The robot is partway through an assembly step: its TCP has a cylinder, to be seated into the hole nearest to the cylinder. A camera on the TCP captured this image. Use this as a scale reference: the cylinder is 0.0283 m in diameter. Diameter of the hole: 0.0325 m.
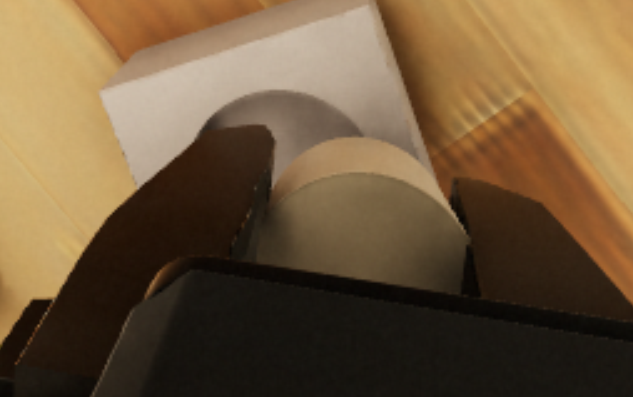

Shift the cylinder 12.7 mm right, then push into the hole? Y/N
No. That move goes the wrong way. Tilt the cylinder's rear end 15 deg away from the camera, pivoting on its leading end. Shift the cylinder 12.7 mm left. Then guide it straight in.
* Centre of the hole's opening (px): (281, 182)
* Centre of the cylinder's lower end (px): (356, 230)
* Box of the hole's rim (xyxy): [186, 90, 378, 270]
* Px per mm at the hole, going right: 5.9
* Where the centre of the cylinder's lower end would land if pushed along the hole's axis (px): (356, 193)
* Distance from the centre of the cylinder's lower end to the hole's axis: 12.7 mm
